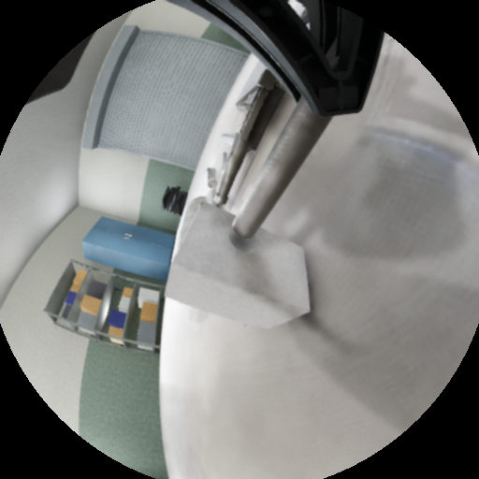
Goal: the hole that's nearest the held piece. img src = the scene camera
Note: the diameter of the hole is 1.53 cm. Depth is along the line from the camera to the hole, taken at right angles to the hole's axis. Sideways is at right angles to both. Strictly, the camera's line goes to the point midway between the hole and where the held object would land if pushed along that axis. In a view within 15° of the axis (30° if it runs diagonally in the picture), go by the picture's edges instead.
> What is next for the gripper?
Tilt the held piece's back end 3° to the right, pivoting on its leading end. Shift the held piece 2.8 mm to the right and 1.7 mm away from the viewer. Then push it straight in.
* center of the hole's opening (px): [244, 239]
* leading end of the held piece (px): [243, 229]
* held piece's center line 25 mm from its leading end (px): [270, 183]
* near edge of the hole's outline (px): [237, 248]
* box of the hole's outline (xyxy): [228, 226, 258, 253]
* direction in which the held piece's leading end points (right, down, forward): [-0.37, 0.61, 0.70]
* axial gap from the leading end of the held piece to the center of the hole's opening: 5.6 mm
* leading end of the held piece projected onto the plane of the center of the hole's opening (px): [237, 237]
